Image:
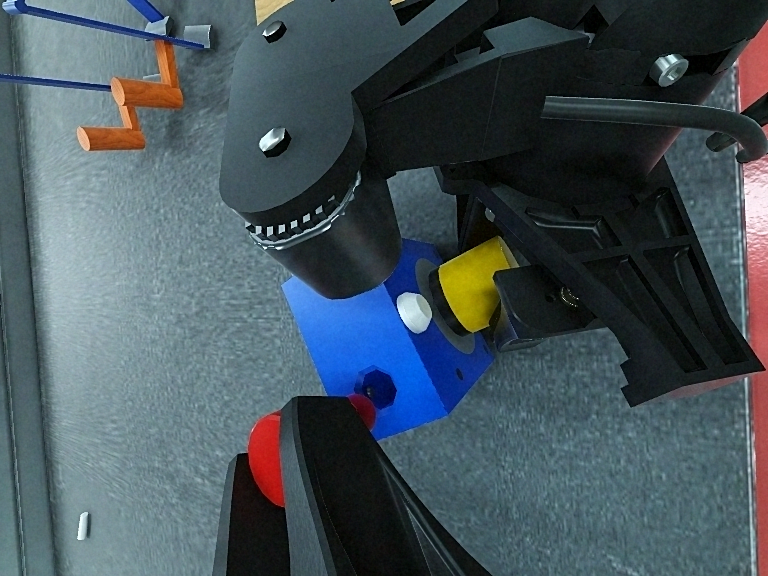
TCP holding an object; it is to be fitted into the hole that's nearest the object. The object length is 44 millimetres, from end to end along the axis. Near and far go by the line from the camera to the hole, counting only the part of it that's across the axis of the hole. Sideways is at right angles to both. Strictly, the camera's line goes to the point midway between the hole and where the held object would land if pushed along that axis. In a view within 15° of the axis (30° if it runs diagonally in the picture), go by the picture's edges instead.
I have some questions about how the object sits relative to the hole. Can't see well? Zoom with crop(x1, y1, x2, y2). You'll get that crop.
crop(250, 320, 460, 530)
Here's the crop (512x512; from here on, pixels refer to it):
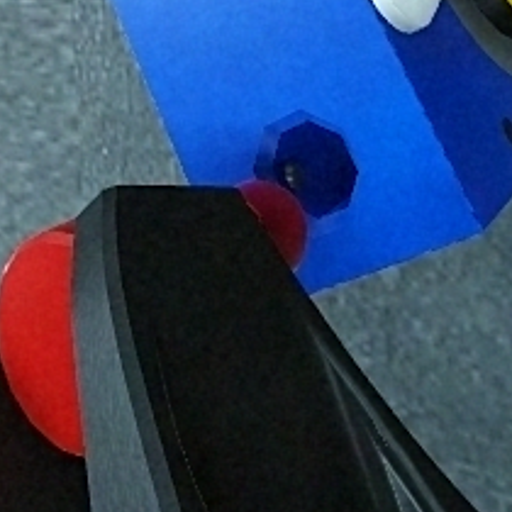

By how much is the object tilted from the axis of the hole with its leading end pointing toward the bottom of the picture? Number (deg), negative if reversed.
2

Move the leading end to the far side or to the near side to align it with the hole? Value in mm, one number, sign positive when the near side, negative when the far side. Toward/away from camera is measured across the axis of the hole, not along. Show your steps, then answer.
Leading end at (276, 222), hole at (307, 173)
Gap along the axis ≈ 17.7 mm
Pushed straight in, it lands at (329, 186)
Its miss has a component of 12.0 px to the near side
Scale that way ≈ 4.57 px/mm
Offset = 12.0 / 4.57 = 2.6 mm
Answer: -2.6

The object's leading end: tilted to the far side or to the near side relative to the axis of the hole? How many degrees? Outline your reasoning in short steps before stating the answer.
If it were straight, the object would be seen about 39° from end-on
It's seen about 40° from end-on
Its rear end leans 40 - 39 = 1° to the far side, so its leading end points to the near side
Answer: 1° to the near side
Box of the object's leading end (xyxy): [242, 180, 312, 264]
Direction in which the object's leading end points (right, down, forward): [0.51, -0.02, 0.86]
